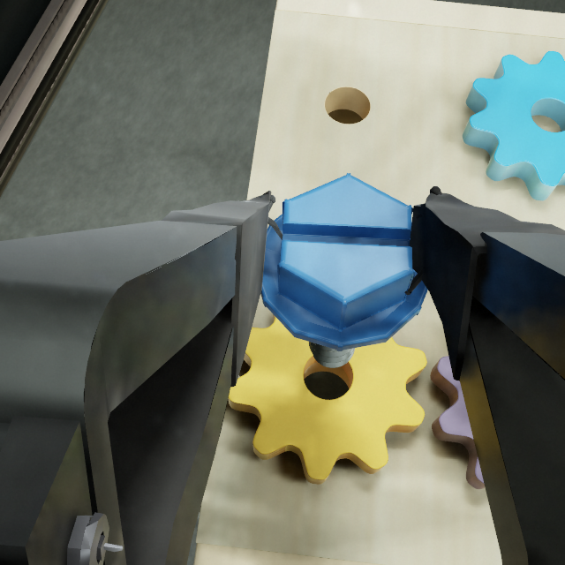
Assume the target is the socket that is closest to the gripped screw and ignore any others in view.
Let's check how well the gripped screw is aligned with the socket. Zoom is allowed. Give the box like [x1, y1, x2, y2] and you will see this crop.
[230, 280, 380, 430]
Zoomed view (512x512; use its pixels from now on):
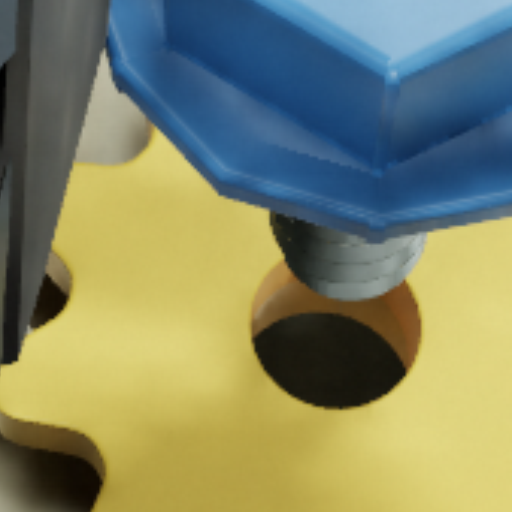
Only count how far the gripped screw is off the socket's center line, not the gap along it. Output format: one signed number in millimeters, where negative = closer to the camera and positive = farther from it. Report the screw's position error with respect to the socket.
3.3
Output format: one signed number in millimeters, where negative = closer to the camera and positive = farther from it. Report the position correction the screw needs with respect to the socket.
-3.3
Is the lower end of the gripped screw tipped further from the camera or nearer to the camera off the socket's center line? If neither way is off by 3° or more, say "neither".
neither
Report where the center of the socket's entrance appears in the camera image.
[335, 324]
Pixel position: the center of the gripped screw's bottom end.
[351, 235]
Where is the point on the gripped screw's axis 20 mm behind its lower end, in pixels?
[366, 132]
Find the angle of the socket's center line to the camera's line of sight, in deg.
16.8
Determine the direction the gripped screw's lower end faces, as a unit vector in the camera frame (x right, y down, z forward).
[0.02, 0.43, 0.90]
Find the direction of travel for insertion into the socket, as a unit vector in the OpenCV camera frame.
[-0.02, 0.40, 0.92]
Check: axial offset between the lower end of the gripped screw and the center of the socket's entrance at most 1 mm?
No
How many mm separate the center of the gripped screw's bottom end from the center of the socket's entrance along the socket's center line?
11.9 mm
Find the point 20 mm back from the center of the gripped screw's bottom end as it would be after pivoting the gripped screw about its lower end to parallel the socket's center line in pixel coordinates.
[379, 141]
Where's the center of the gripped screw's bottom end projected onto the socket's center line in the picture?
[349, 279]
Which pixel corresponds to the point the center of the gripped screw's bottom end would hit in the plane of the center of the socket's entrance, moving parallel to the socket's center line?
[337, 282]
